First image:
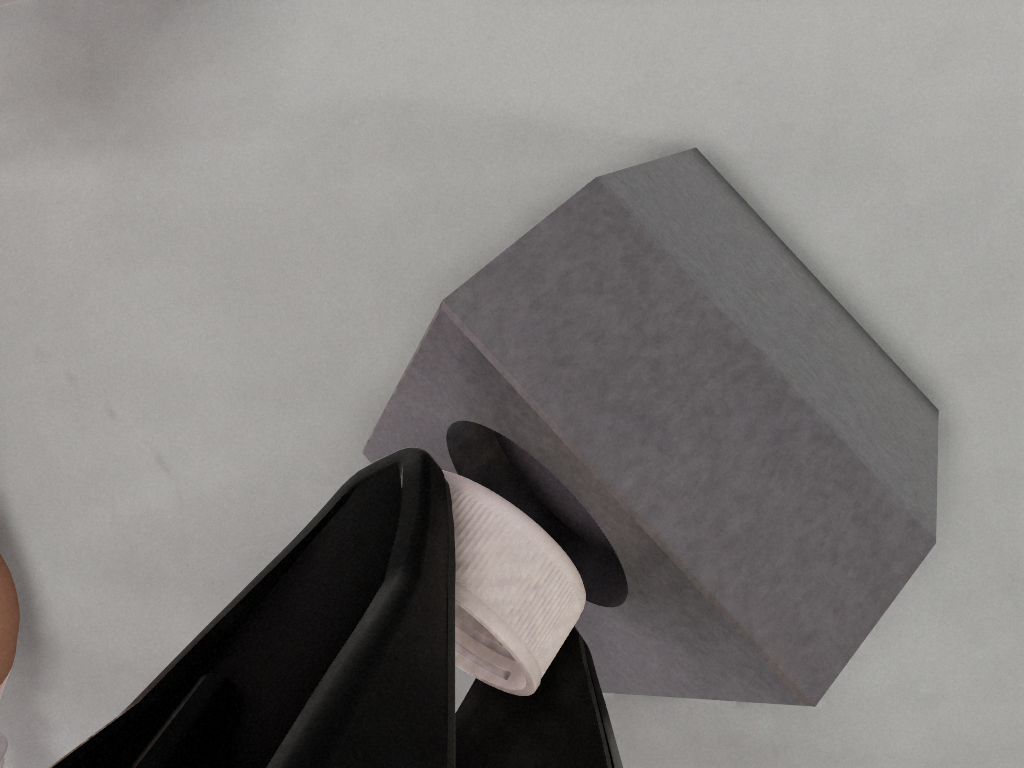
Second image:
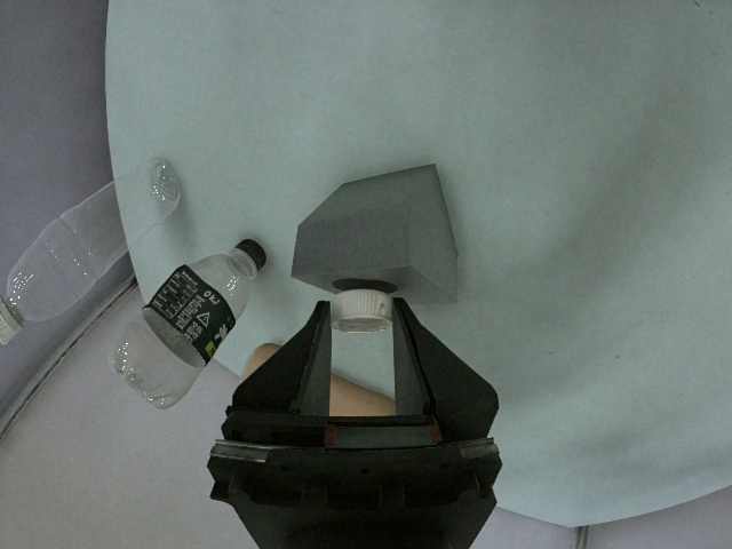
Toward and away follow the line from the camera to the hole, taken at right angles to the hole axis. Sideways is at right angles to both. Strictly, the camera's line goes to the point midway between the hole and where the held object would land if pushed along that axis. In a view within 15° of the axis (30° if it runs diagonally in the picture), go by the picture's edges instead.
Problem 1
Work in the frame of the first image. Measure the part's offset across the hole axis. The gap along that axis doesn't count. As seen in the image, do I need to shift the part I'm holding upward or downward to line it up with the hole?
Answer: downward

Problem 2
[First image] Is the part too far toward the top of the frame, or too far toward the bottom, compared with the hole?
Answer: Too far toward the top

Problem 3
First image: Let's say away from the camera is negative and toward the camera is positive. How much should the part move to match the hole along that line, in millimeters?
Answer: -1.1 mm

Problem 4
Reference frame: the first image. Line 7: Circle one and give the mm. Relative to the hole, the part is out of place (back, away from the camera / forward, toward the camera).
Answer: Forward, toward the camera, 1.1 mm

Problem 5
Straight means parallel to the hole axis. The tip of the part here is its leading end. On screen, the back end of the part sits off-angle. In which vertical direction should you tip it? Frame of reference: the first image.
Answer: Up

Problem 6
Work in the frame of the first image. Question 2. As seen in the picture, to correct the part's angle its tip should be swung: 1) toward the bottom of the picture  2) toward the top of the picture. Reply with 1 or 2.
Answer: 1

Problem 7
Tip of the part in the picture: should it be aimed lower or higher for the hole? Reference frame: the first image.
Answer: lower

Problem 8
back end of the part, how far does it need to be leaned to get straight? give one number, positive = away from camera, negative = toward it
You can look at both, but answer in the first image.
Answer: +3°

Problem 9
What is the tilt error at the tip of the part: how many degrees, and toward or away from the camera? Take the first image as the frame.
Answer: 3° away from the camera
